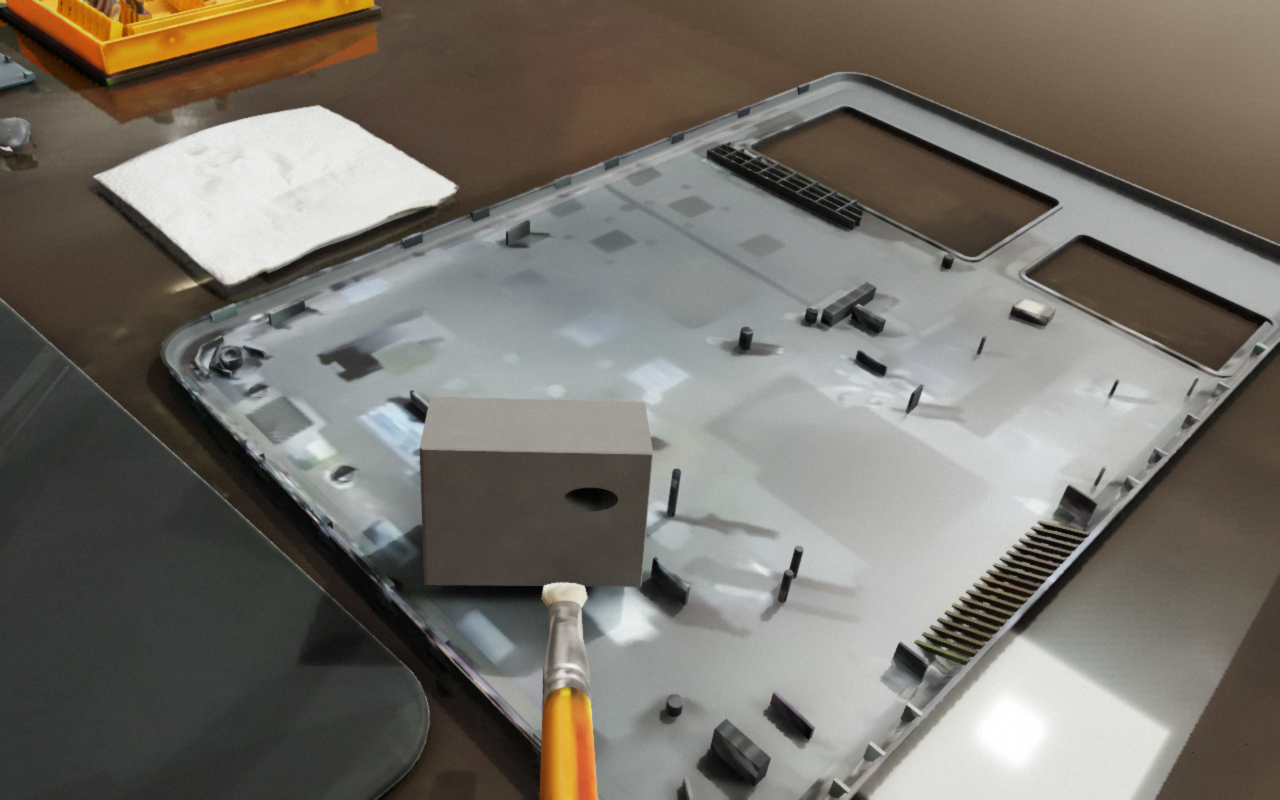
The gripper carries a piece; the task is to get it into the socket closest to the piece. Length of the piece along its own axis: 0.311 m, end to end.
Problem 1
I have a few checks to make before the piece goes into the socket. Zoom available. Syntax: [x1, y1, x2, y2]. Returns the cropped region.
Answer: [460, 450, 730, 720]
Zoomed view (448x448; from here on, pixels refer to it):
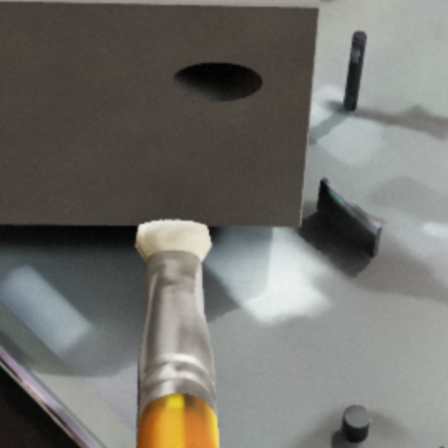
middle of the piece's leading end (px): (173, 221)
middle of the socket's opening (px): (217, 82)
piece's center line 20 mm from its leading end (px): (174, 304)
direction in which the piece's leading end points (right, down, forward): [-0.08, -0.34, 0.94]
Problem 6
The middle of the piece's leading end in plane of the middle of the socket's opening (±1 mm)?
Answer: no
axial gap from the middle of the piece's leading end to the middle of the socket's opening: 25.5 mm
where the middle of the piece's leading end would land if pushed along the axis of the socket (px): (171, 111)
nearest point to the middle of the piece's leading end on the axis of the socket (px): (223, 190)
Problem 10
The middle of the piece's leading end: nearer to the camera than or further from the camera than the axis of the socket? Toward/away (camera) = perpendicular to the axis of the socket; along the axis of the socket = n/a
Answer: further
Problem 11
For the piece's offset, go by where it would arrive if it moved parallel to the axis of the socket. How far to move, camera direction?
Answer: 4.8 mm toward the camera.
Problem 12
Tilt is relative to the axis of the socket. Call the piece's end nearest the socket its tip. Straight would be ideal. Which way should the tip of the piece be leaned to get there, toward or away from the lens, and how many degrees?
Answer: Toward the lens, 8°
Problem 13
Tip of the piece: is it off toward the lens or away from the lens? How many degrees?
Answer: Away from the lens, 8°
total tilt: 8 degrees
